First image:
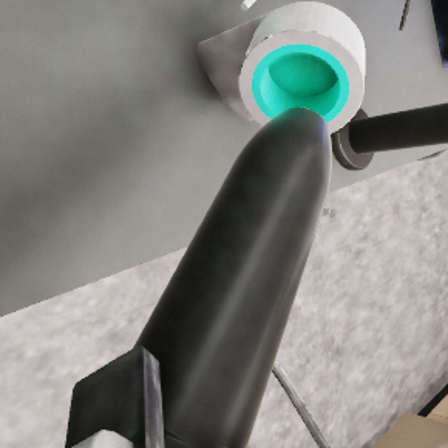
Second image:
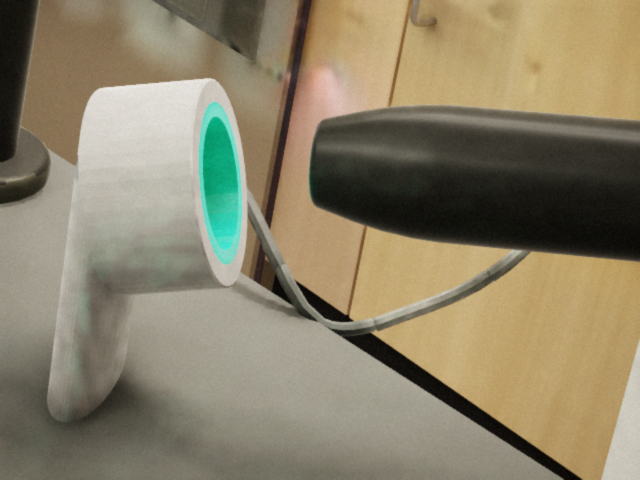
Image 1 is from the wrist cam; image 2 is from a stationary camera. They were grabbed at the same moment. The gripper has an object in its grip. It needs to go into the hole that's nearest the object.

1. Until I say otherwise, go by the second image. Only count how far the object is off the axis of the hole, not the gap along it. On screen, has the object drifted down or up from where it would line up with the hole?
Up
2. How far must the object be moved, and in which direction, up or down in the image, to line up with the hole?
3.7 mm down
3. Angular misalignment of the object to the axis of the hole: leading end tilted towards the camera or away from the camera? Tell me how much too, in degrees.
3 degrees towards
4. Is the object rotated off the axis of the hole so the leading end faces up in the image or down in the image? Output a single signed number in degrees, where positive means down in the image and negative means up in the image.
-9
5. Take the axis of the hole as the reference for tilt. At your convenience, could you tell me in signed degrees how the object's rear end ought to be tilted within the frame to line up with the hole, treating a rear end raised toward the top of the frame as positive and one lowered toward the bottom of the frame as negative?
+9°
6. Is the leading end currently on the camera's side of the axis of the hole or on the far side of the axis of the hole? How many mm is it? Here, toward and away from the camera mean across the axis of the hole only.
4.5 mm to the far side
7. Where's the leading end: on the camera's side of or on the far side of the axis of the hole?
far side
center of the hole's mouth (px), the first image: [299, 88]
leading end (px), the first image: [302, 128]
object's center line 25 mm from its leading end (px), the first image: [286, 166]
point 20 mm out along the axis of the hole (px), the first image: [294, 111]
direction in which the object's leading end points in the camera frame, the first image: [0.37, -0.66, 0.65]
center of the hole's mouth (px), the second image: [221, 183]
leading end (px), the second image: [315, 162]
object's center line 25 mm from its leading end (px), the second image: [403, 170]
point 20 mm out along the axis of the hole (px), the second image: [289, 177]
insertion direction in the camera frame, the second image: [-0.97, 0.07, 0.22]
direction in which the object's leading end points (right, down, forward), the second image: [-0.98, -0.09, 0.16]
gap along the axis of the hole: 26.9 mm
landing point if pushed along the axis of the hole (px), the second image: [224, 169]
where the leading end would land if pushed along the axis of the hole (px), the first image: [308, 96]
